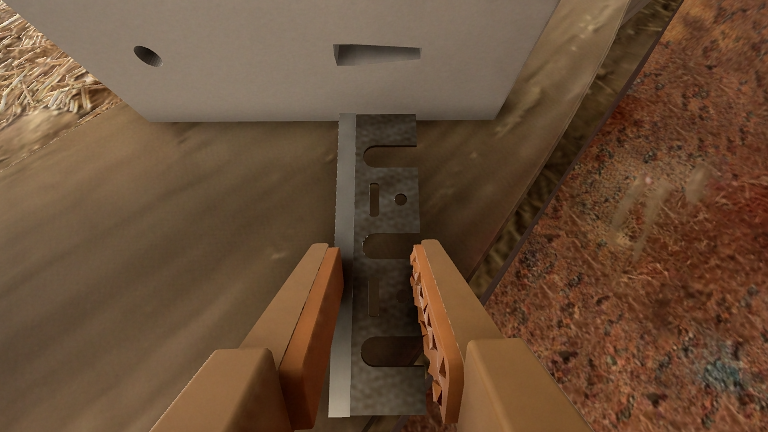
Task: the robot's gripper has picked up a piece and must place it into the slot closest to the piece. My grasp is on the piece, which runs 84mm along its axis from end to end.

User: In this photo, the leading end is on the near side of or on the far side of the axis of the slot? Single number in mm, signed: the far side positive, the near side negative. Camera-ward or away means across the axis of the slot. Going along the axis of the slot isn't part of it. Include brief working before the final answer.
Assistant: Leading end at (377, 115), slot at (377, 55)
Gap along the axis ≈ 22.0 mm
Pushed straight in, it lands at (377, 67)
Its miss has a component of 12.2 px to the far side
Scale that way ≈ 2.73 px/mm
Offset = 12.2 / 2.73 = 4.5 mm
Final answer: 4.5
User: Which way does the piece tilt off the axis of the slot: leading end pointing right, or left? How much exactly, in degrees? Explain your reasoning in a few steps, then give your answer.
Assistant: Leading end at (377, 115)
50 mm back along its center line: (377, 274)
If it were straight, that would be at (376, 272)
The difference has a component of 1.2 px right
At about 3.78 px/mm, that's 1.2 / 3.78 = 0.3 mm
Its back end leans asin(0.3 / 50) = 0° that way
Final answer: 0°
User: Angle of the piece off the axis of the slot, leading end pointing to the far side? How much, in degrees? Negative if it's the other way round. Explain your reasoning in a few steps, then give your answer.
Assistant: If it were straight, the piece would be seen about 46° from end-on
It's seen about 56° from end-on
Its back end leans 56 - 46 = 10° to the far side, so its leading end points to the near side
Final answer: -10
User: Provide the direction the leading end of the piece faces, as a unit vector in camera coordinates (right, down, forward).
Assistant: [-0.01, -0.98, 0.21]
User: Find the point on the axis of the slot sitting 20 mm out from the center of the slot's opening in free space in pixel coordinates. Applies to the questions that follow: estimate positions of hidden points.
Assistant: (377, 99)
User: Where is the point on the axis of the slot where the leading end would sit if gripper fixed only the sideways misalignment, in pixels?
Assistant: (377, 104)
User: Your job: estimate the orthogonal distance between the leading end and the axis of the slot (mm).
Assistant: 4.5
